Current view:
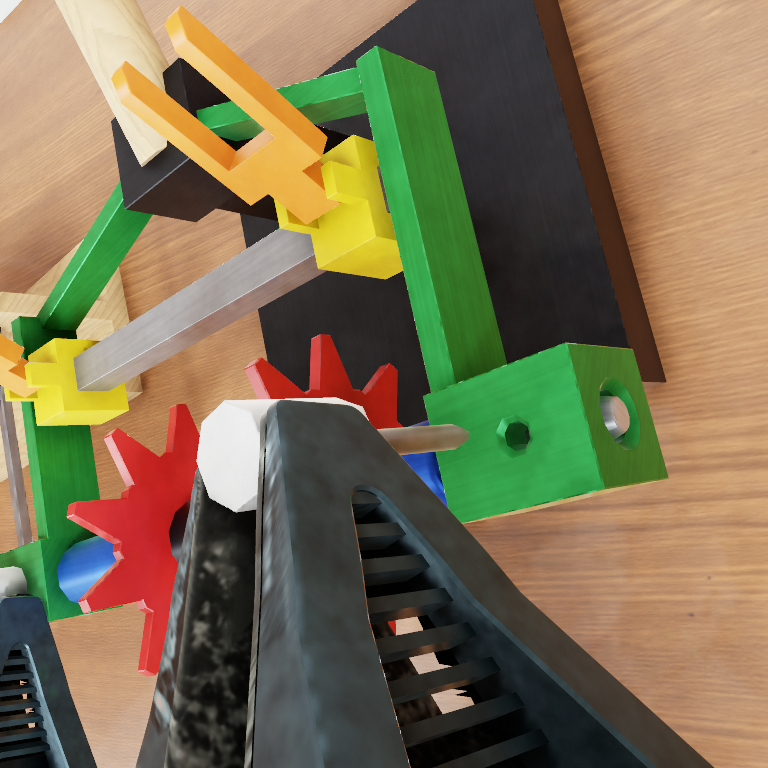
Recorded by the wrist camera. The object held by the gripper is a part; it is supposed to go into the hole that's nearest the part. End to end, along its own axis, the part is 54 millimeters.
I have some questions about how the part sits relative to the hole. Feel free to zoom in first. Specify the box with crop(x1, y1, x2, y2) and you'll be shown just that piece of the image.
crop(340, 310, 570, 540)
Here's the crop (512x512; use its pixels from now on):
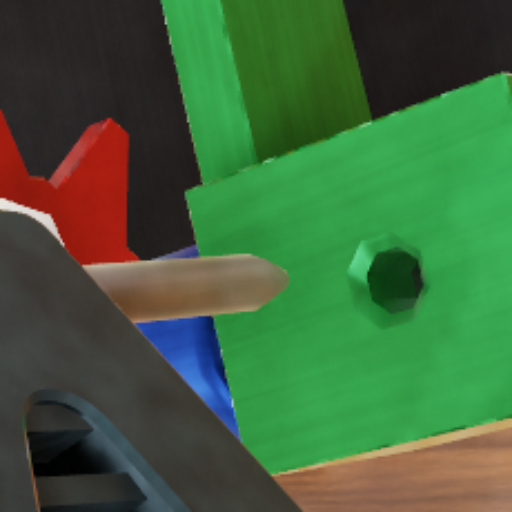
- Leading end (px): (282, 279)
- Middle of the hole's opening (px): (387, 280)
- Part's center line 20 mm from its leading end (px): (121, 293)
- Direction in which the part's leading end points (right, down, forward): [0.67, -0.01, 0.75]
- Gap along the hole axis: 15.5 mm
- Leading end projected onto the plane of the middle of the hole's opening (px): (387, 273)
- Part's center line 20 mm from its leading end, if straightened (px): (120, 288)
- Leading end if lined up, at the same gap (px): (281, 287)
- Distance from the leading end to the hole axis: 0.6 mm
